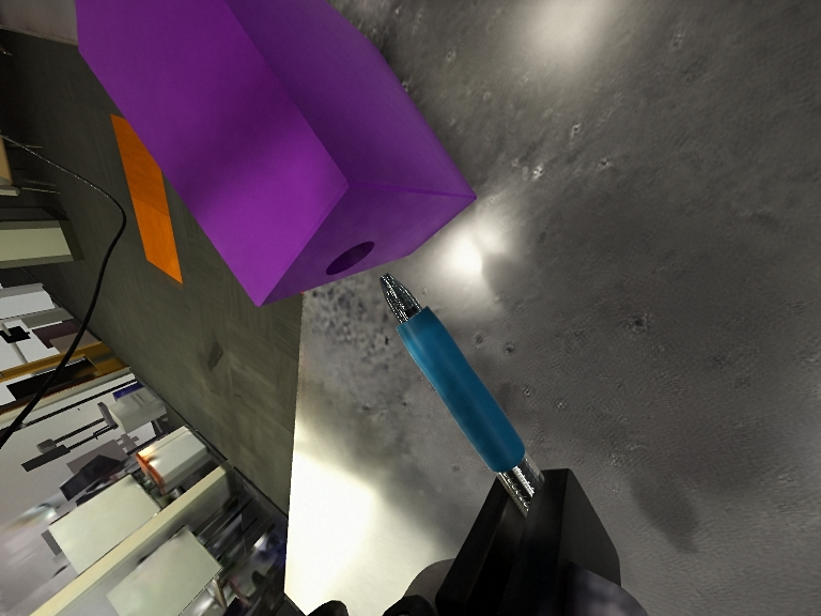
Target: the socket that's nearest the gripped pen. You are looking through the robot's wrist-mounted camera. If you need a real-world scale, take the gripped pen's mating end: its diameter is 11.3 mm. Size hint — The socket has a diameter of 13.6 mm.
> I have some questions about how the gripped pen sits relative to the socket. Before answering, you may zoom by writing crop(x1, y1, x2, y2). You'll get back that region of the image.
crop(280, 230, 480, 430)
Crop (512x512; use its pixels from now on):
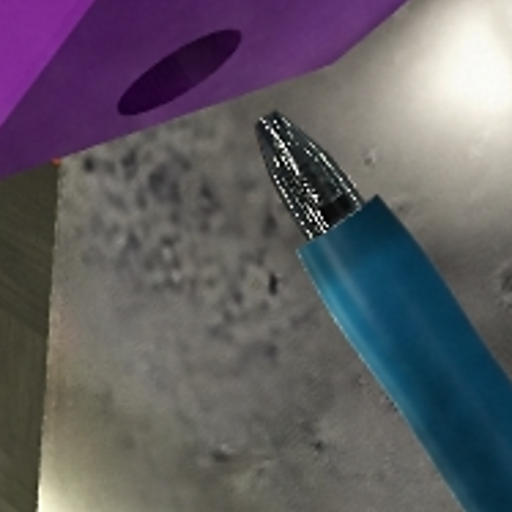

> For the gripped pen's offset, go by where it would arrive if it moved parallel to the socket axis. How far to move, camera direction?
2 mm toward the camera.

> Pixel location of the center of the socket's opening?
(181, 73)

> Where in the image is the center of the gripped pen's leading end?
(265, 117)

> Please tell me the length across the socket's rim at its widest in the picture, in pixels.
147

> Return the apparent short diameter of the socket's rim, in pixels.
41

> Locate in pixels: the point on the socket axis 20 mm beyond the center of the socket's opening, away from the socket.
(302, 250)

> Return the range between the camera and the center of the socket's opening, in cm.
6.3 cm

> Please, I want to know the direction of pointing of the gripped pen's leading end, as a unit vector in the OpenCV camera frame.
[-0.56, -0.83, -0.01]

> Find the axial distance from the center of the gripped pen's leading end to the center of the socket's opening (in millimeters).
7

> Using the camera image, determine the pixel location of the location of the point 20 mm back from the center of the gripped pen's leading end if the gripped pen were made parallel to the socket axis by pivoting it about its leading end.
(381, 287)

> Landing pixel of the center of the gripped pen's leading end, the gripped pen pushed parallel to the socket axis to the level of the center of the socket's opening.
(221, 54)

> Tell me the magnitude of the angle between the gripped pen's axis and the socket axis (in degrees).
0.6
